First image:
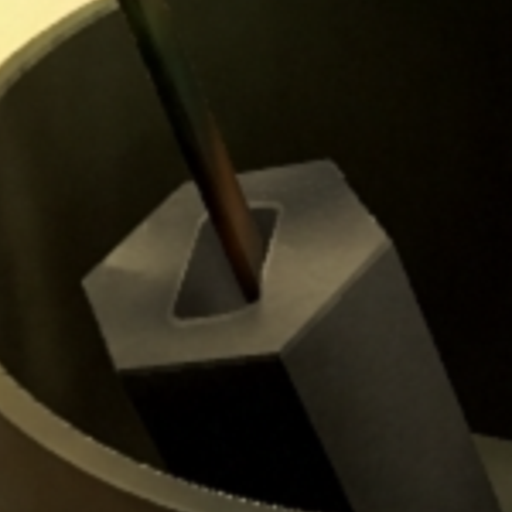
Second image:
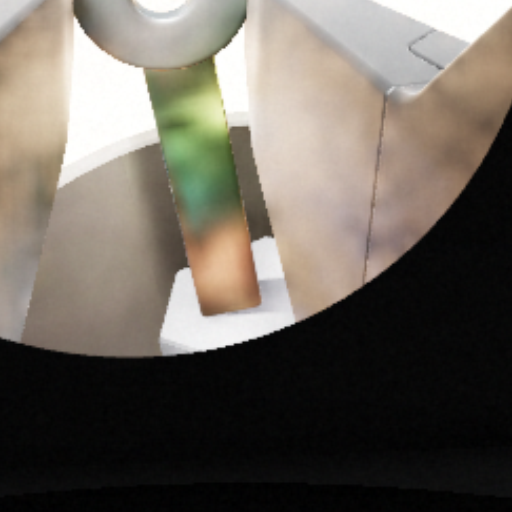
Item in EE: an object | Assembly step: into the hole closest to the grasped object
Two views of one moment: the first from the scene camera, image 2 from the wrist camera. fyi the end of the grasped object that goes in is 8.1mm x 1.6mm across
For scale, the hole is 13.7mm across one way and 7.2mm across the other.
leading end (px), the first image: (255, 274)
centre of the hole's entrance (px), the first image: (226, 260)
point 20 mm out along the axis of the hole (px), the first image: (134, 68)
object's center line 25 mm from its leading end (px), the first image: (154, 21)
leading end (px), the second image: (232, 311)
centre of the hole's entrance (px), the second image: (257, 296)
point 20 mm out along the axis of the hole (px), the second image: (233, 165)
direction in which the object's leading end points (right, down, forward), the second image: [0.13, 0.86, 0.49]
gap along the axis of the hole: 0.5 mm
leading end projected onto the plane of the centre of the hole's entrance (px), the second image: (232, 313)
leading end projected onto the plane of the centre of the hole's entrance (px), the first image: (257, 278)
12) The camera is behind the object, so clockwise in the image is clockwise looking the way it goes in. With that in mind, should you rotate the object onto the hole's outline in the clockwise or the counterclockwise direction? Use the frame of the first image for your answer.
Rotate it in the clockwise direction.
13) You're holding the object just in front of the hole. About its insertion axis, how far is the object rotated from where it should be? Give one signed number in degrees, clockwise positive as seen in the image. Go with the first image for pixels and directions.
-10°
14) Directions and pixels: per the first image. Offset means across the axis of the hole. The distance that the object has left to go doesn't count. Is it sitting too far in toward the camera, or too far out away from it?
Too far in toward the camera
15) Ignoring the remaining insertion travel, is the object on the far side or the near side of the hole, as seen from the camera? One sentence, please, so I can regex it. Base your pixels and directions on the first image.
It is on the near side.
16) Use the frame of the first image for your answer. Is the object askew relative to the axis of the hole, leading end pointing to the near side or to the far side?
far side
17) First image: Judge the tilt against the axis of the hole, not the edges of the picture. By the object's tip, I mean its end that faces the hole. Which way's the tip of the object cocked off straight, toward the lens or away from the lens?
Away
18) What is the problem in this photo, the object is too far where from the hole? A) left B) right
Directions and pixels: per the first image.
B
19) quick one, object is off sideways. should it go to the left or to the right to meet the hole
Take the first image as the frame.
to the left
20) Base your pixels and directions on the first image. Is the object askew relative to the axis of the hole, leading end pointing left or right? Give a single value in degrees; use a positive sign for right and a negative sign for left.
-3
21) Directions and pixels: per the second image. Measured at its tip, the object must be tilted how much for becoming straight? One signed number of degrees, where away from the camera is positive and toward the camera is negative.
-3°
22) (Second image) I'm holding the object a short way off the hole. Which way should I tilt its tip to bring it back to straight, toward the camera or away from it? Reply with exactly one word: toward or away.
toward
